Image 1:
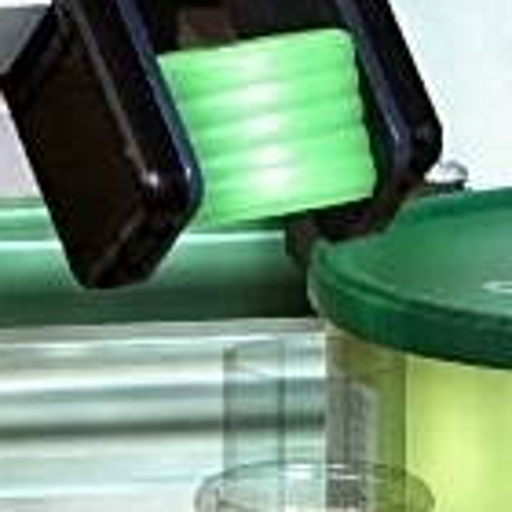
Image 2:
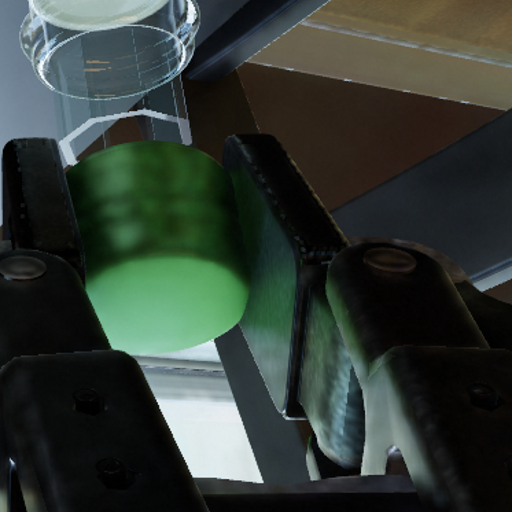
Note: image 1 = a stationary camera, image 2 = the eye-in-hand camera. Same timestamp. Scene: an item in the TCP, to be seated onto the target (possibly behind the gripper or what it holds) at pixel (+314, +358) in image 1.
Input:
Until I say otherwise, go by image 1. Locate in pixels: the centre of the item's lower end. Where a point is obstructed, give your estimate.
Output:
[257, 212]
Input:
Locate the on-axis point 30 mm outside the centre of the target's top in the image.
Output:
[315, 74]
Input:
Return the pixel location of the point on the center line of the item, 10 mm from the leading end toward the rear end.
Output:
[242, 118]
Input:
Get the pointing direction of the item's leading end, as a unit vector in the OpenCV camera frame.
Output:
[0.16, 0.99, 0.05]
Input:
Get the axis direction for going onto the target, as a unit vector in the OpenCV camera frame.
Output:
[0.00, 0.97, 0.23]
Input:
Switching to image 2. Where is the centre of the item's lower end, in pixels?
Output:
[140, 198]
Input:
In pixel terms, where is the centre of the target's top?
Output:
[126, 142]
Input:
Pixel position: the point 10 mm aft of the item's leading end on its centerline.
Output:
[149, 258]
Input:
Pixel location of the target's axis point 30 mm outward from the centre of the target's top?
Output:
[155, 336]
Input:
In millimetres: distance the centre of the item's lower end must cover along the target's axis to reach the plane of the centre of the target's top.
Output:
13.6 mm
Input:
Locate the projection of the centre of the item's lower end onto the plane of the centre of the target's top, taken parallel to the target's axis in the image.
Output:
[127, 111]
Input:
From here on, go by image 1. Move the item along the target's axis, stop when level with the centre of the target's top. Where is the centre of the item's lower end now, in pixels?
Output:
[257, 339]
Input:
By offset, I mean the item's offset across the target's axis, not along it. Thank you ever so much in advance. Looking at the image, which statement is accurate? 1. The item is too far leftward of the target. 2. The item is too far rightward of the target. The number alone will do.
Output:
1
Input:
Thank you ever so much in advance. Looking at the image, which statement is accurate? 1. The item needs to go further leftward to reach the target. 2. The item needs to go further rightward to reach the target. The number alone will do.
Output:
2
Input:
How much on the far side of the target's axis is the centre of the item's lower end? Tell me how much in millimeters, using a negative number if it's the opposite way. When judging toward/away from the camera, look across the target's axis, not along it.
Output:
7.9
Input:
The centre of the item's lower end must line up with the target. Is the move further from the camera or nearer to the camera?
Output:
Nearer
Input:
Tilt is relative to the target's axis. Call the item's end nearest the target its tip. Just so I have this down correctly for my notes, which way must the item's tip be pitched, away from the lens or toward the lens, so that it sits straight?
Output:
Away
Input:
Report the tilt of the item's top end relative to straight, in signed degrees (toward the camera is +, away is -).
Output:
-10.6°
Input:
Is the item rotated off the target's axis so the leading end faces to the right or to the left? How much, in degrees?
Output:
9.2° right
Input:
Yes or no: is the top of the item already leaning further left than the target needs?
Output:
yes
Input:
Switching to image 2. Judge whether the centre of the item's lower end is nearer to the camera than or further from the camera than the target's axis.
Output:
Nearer
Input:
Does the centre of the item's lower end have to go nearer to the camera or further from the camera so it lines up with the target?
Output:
Further
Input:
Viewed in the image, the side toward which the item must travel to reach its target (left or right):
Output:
Left
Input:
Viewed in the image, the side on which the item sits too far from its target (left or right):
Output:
Right
